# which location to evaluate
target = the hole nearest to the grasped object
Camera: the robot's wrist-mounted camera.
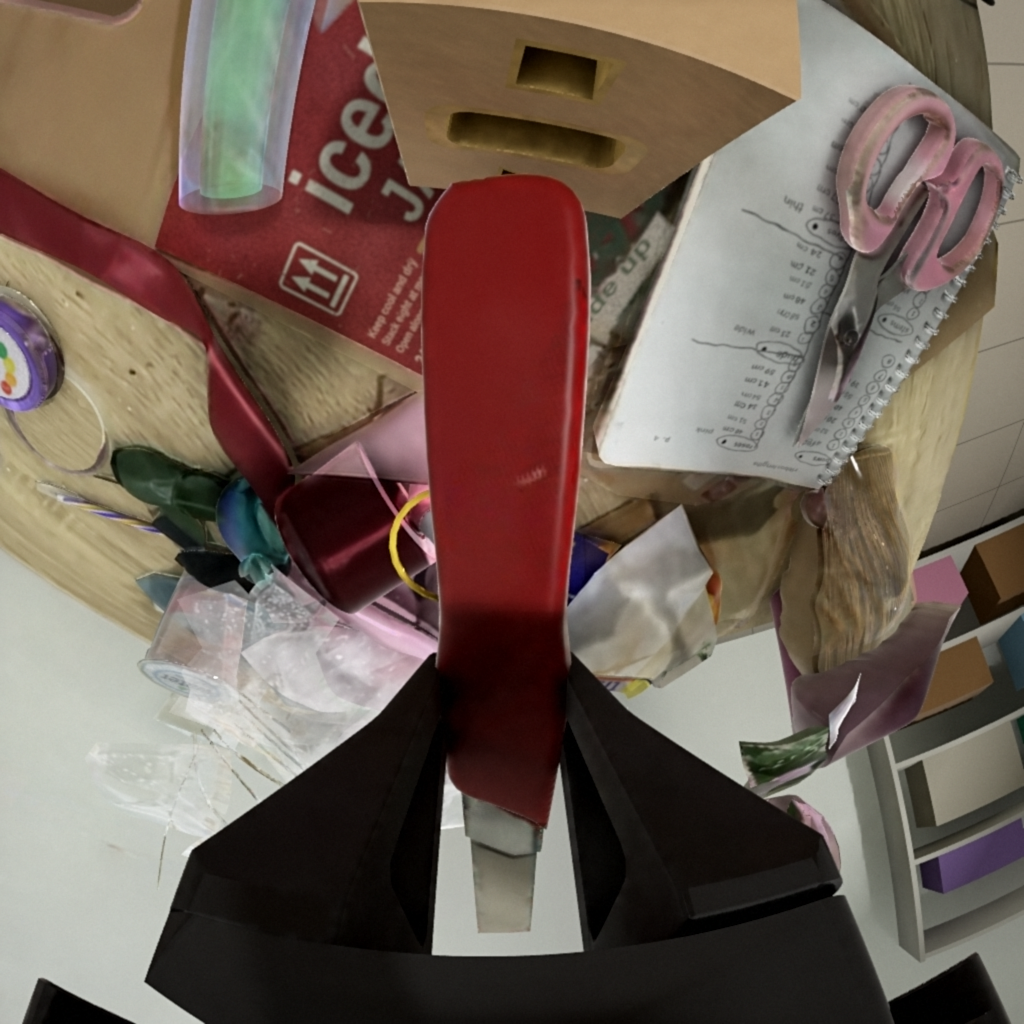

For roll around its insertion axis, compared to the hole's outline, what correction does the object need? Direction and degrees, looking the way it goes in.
Clockwise 17°

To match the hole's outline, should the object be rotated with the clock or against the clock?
with

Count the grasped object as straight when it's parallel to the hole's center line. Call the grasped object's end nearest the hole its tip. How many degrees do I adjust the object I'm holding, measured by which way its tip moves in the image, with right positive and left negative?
7°

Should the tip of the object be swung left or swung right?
It should be swung right.

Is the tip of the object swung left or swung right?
It's swung left.

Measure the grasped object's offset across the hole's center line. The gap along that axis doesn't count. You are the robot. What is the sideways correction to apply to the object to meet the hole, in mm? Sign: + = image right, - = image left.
+3.5 mm

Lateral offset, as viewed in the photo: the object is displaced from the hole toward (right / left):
Left

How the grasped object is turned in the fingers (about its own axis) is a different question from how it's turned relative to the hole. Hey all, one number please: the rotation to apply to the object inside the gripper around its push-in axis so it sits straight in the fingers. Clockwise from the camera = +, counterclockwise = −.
13°

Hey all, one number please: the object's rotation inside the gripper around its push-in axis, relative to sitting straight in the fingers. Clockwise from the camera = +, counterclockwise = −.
-13°

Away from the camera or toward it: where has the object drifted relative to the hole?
Away from it
